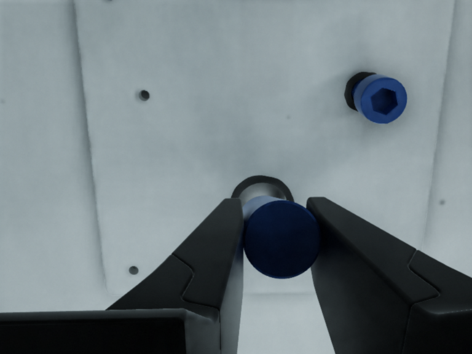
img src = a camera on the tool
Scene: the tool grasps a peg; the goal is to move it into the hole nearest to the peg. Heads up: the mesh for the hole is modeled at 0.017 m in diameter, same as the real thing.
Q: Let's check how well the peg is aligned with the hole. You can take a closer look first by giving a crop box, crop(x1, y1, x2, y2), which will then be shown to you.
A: crop(140, 64, 430, 354)
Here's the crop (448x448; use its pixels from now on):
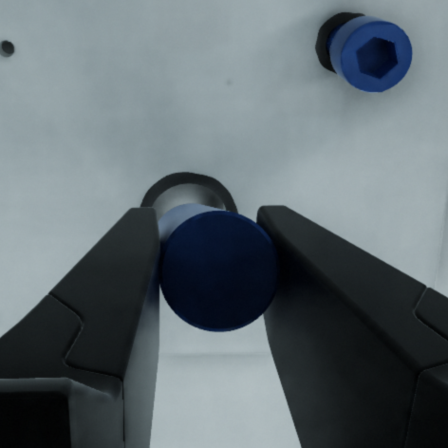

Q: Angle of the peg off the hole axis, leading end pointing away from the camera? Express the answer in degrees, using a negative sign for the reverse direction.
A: 19

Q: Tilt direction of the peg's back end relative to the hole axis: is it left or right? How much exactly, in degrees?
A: 4° right

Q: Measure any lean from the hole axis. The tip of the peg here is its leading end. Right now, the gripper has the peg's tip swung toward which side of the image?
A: Left

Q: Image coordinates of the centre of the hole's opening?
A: [188, 220]

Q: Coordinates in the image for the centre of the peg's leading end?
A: [191, 243]

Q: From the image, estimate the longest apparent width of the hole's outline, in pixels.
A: 79

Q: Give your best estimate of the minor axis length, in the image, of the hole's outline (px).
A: 72

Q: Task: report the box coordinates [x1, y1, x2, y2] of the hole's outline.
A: [149, 183, 227, 256]

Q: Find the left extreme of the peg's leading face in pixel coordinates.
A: [152, 250]

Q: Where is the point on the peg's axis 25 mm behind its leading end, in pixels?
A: [202, 253]

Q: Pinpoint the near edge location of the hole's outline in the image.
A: [181, 183]

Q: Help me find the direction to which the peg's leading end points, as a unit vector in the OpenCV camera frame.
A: [-0.01, 0.03, 1.00]

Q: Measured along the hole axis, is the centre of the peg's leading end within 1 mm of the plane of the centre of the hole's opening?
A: No

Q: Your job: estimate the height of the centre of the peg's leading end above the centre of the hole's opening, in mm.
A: 12.1

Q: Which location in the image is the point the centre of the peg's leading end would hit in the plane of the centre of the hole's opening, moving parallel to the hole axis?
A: [187, 220]
